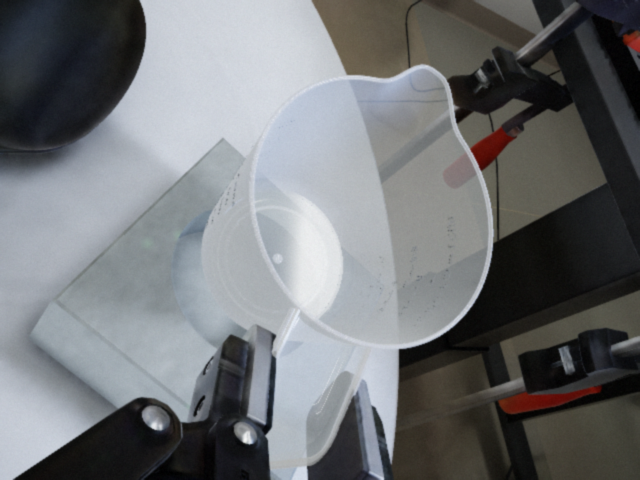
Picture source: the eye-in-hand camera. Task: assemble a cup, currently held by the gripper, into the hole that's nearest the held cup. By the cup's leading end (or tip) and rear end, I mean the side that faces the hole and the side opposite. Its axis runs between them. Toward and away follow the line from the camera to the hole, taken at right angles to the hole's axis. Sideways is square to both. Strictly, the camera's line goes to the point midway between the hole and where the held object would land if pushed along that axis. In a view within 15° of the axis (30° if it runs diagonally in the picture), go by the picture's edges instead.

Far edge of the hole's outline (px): [298, 241]
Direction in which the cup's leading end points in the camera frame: [-0.43, 0.21, 0.88]
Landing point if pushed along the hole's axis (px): [251, 279]
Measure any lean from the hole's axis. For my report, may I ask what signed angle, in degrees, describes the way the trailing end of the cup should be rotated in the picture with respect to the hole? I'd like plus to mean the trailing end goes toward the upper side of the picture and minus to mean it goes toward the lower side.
+5°
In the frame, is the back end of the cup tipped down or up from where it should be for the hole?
down
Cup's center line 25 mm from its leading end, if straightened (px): [308, 233]
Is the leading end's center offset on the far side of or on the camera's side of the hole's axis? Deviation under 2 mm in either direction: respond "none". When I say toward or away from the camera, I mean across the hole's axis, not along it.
none
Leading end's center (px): [276, 259]
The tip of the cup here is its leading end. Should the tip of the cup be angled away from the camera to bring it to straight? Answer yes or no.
no
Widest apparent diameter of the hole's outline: 165 px
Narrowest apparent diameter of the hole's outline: 135 px
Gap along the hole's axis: 23 mm
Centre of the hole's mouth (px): [250, 279]
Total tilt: 17 degrees
